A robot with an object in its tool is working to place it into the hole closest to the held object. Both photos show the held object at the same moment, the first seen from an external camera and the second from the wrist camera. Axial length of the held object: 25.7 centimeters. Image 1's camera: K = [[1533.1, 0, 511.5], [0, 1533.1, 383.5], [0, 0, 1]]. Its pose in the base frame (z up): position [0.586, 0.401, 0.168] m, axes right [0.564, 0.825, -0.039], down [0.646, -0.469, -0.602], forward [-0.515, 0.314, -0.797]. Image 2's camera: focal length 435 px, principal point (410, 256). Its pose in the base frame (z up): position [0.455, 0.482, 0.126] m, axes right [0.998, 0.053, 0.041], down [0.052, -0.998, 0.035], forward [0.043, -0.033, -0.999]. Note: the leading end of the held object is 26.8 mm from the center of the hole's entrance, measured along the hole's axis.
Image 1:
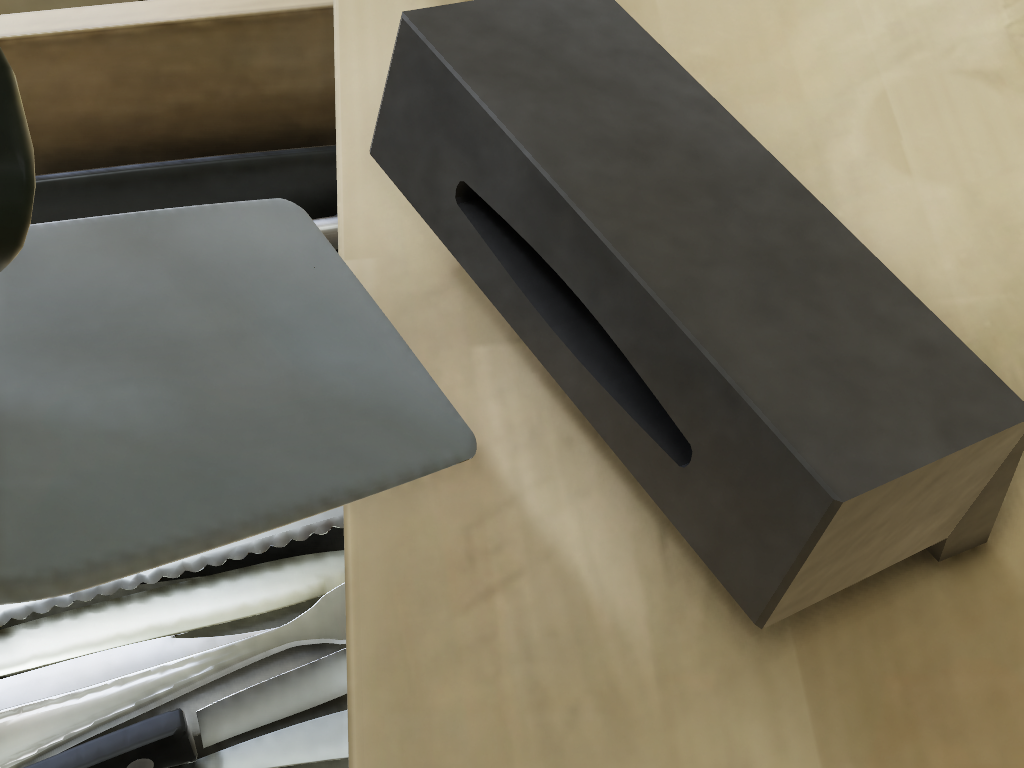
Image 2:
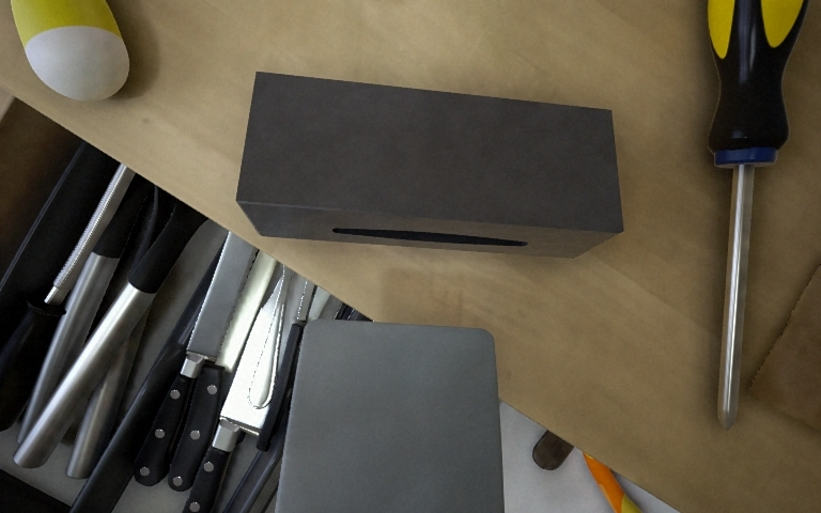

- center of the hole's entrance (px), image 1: (566, 315)
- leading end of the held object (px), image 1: (385, 315)
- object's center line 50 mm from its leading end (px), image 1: (44, 393)
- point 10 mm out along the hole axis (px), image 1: (512, 331)
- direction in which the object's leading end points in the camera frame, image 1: [0.78, -0.22, 0.59]
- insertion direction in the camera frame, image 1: [0.80, -0.26, 0.54]
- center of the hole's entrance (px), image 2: (432, 237)
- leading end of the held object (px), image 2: (401, 323)
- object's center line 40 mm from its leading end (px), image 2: (394, 478)
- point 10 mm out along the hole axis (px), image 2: (431, 268)
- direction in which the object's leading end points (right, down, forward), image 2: [0.03, -0.94, 0.34]
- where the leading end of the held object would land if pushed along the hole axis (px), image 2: (405, 234)
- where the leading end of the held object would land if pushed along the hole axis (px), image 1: (535, 272)
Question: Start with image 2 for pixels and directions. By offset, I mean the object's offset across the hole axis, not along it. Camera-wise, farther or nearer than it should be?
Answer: Nearer
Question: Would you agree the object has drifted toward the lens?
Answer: Yes
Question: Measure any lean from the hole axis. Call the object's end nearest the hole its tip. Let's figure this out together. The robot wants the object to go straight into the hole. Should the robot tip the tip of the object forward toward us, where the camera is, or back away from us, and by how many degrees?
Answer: Forward toward us, 4 degrees.
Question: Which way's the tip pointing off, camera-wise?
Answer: Away from the camera.
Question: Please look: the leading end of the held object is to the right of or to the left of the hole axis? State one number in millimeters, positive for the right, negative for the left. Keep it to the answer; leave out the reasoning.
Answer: -8.3
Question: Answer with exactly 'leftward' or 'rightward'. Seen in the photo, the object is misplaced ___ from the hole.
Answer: leftward
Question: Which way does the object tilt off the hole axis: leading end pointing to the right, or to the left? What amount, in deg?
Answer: 0°
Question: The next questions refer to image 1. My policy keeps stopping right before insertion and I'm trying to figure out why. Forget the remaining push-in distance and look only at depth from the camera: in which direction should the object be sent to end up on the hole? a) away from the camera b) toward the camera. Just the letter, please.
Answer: b
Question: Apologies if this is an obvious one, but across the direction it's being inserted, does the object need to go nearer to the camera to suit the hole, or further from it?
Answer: nearer
